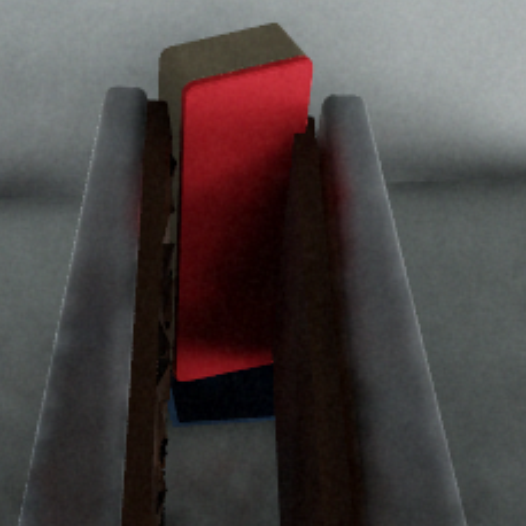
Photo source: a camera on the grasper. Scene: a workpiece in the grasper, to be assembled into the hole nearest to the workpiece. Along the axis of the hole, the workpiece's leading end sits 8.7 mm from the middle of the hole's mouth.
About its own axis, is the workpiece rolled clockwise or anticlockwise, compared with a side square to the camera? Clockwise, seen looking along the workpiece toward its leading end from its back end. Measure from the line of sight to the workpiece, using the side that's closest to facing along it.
anticlockwise
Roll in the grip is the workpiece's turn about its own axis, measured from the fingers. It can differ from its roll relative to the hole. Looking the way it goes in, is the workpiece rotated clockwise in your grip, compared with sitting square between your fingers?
No
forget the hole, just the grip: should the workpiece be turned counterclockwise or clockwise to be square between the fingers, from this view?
clockwise
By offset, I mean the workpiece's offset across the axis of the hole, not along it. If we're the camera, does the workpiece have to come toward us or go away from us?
away from us
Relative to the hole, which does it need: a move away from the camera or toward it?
away
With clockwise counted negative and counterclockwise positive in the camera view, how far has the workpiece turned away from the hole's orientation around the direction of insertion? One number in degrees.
+7°
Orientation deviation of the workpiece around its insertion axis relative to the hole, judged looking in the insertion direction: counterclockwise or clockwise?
counterclockwise
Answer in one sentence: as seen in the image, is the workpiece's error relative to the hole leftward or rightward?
Its error is leftward.
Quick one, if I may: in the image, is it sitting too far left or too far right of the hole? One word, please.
left
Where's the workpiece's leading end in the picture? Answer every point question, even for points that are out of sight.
(214, 350)
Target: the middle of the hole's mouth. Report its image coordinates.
(231, 386)
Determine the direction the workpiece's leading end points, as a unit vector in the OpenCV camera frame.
[-0.01, 0.83, 0.56]
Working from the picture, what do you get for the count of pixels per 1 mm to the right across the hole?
8.9
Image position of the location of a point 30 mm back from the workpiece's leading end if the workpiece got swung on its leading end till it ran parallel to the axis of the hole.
(230, 89)
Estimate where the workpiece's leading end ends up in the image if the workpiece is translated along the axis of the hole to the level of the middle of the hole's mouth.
(210, 414)
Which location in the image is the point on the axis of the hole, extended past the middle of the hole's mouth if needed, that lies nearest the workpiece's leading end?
(235, 323)
